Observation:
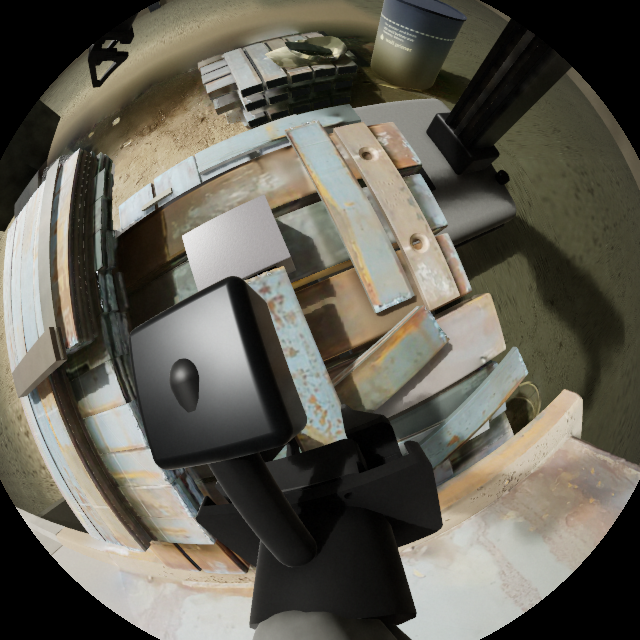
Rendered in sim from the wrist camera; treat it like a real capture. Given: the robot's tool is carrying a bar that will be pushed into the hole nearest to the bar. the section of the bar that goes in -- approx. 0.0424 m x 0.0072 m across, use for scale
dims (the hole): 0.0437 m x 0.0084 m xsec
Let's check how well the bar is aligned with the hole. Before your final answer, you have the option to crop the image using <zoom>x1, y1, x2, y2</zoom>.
<zoom>130, 180, 430, 480</zoom>
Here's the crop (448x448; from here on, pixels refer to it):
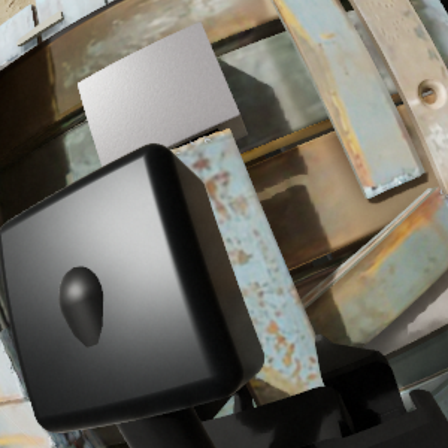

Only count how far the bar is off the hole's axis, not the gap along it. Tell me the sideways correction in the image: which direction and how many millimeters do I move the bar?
Left, 4.4 mm

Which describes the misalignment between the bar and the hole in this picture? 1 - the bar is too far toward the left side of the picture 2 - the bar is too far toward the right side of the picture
2

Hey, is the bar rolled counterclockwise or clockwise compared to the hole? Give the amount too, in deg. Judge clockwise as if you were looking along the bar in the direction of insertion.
8° clockwise

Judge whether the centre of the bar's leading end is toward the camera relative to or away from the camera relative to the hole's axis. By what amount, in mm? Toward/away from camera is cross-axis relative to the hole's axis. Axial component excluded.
Can't tell exactly from this view: probably between 23.0 mm toward and 9.0 mm toward. I'd look again from closer, or from another side.

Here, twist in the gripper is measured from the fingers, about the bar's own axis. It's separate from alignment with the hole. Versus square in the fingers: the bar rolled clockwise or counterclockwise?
clockwise

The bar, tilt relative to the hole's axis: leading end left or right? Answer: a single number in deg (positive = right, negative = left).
1

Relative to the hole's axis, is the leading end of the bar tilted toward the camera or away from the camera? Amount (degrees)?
0°
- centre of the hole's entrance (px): (181,146)
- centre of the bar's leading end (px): (189,143)
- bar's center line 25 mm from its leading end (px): (207,189)
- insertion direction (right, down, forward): [-0.39, -0.92, 0.00]
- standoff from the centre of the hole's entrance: 3.8 mm
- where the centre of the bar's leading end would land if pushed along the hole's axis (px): (186,136)
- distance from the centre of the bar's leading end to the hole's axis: 15.1 mm
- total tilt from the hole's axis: 1°
